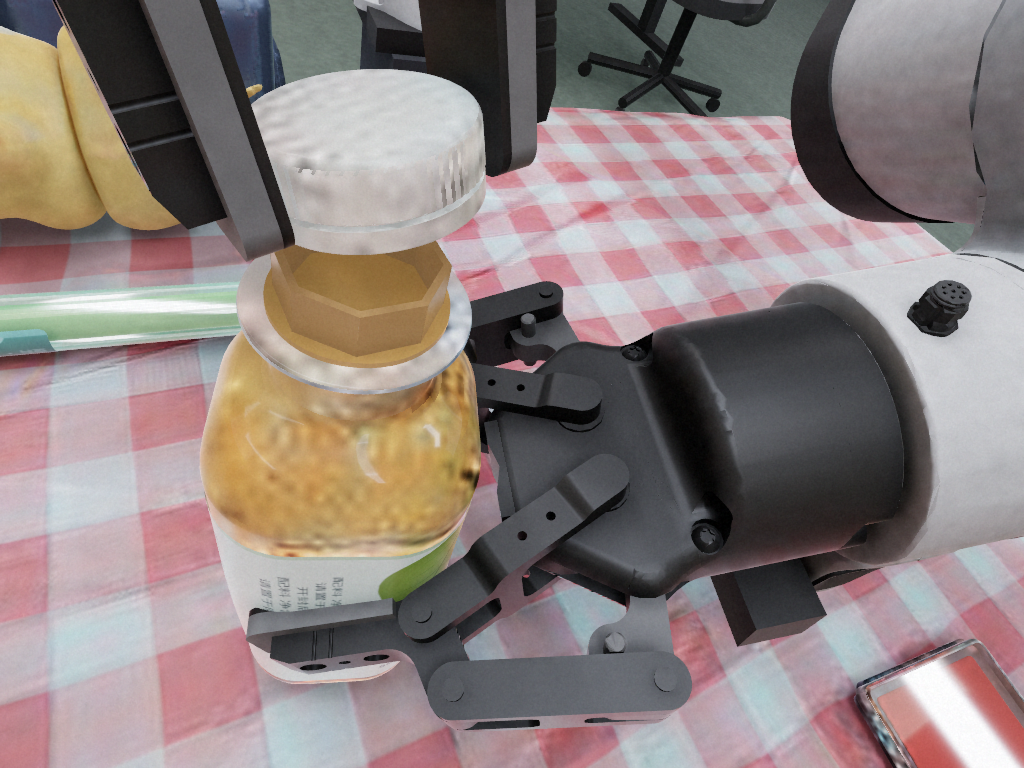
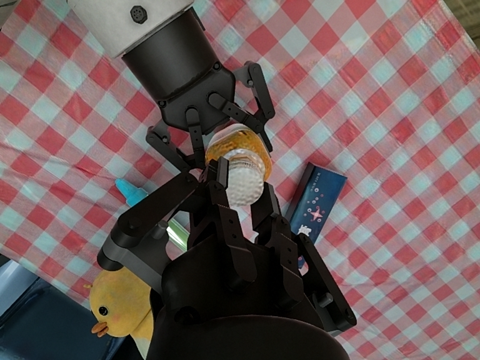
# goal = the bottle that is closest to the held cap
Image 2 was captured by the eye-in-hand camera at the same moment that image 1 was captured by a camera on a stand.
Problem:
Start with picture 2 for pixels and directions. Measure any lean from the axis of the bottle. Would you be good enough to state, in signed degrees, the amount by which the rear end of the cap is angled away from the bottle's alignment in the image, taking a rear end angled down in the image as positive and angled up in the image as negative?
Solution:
+15°

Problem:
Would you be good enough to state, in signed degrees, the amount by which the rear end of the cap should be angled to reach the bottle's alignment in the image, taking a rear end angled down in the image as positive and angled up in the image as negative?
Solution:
-15°

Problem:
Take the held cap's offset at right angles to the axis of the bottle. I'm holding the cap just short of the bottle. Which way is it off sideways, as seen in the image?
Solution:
Left.

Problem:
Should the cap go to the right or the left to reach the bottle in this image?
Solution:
The right
